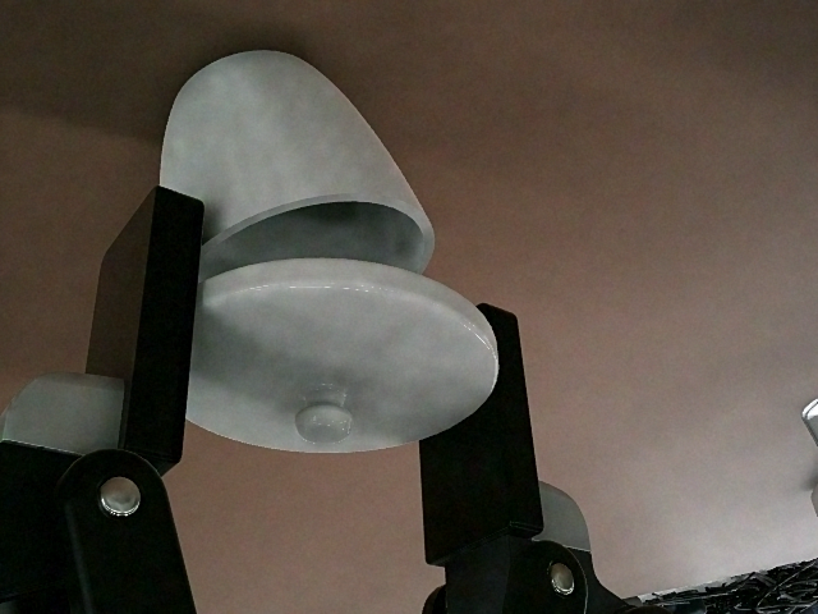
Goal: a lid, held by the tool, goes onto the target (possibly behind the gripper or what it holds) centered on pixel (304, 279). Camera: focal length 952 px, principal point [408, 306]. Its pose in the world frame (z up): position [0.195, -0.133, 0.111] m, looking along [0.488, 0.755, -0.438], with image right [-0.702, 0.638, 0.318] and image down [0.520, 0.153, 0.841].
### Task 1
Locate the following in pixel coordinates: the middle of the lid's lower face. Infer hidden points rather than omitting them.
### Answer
[325, 355]

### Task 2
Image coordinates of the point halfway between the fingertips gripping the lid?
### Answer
[322, 277]

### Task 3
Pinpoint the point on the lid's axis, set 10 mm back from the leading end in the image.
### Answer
[324, 415]

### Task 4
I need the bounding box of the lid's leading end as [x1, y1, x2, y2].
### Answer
[151, 254, 495, 430]

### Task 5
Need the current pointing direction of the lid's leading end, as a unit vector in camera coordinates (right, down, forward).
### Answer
[-0.02, -0.84, 0.54]

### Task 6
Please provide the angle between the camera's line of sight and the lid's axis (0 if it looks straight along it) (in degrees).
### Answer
60°

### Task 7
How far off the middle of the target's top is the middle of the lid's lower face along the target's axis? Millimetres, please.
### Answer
13.8 mm

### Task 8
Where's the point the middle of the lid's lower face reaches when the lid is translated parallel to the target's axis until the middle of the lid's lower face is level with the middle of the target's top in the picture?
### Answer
[301, 279]

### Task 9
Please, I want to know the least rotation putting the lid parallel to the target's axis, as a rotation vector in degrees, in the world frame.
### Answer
[-16, -9, 0]

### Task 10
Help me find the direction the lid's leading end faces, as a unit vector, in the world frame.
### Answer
[-0.15, 0.27, -0.95]

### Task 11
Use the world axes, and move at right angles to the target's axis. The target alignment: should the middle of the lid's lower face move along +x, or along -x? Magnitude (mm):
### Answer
-x, 0.2 mm

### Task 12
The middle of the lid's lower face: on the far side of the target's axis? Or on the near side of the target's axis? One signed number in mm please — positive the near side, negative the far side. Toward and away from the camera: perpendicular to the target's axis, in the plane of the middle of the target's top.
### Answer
+0.4

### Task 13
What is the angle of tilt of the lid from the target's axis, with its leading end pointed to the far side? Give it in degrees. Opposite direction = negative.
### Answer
+7

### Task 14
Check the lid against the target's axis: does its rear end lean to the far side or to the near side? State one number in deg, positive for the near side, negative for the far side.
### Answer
+7

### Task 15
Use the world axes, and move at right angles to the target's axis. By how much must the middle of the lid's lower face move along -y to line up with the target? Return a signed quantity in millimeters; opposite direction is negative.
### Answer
-0.6
